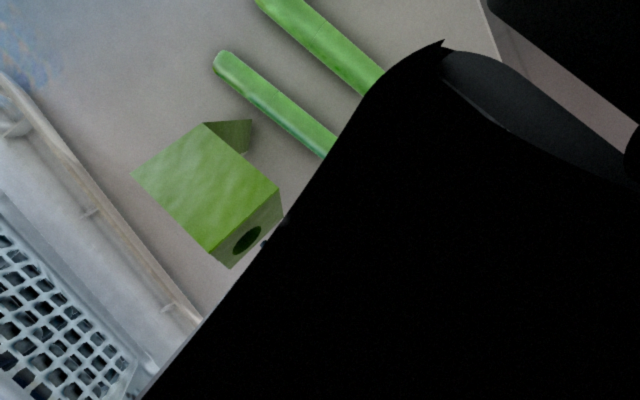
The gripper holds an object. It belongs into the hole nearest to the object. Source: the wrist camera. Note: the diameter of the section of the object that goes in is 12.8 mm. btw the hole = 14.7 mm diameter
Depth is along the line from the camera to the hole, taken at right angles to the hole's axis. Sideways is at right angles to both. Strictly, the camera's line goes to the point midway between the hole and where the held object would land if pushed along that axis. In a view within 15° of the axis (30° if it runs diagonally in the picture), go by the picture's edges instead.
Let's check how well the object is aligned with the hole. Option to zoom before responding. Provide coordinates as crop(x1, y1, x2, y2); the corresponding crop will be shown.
crop(210, 210, 310, 310)
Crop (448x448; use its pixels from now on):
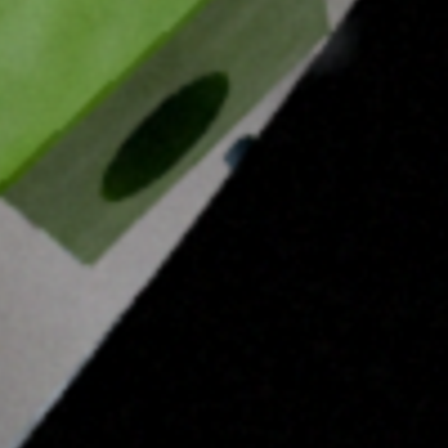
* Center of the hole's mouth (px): (167, 136)
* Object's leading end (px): (236, 147)
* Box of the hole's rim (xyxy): [100, 72, 230, 201]
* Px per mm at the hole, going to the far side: 3.7
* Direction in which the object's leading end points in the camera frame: [-0.76, -0.61, 0.23]
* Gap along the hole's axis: 3.0 mm
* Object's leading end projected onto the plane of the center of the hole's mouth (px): (214, 126)

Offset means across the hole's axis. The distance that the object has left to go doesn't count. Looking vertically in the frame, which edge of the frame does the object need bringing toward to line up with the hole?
The bottom edge

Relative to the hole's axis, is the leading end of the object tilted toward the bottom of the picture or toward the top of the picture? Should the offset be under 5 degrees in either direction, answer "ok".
ok

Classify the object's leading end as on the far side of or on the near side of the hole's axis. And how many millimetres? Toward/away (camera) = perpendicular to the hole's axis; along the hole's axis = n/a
7.5 mm to the far side

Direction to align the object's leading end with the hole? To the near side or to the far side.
Near side
